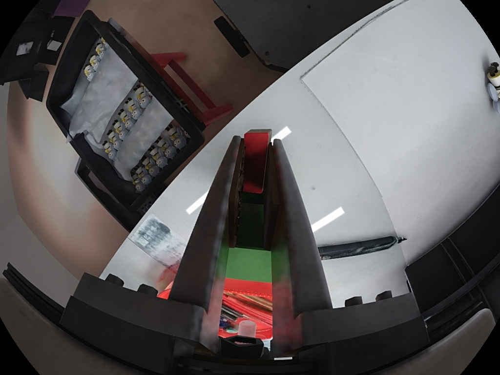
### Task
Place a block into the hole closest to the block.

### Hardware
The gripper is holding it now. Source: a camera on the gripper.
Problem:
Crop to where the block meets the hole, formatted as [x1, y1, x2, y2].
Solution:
[180, 140, 300, 260]
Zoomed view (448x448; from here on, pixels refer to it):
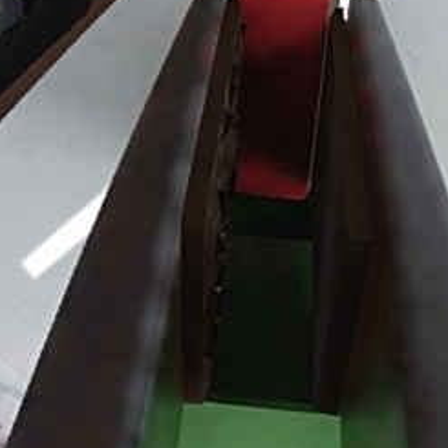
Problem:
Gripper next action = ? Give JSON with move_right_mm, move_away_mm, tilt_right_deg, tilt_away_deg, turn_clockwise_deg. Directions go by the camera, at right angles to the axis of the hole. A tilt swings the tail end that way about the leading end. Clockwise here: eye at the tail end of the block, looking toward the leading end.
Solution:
{"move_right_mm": 0.1, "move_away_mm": -0.2, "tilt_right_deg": 0, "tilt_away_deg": 0, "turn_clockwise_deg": -12}
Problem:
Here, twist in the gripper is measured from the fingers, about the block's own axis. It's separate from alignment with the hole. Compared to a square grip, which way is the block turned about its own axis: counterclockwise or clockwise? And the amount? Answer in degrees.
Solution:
15° clockwise
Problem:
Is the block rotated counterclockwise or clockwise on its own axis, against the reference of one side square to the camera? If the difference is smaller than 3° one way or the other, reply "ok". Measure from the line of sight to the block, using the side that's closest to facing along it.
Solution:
clockwise
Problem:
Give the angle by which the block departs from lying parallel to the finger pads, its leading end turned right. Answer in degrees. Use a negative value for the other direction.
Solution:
1
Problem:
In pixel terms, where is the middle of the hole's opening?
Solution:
[275, 212]
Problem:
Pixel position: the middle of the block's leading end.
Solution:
[276, 183]
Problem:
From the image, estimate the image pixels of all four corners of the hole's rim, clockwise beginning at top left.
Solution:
[229, 184], [327, 193], [325, 243], [217, 232]
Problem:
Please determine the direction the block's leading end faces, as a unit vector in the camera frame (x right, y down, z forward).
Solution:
[-0.05, 0.85, 0.52]
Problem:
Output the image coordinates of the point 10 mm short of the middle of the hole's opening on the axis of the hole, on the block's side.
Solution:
[279, 155]
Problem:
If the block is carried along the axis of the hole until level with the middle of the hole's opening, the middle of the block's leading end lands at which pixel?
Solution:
[274, 211]
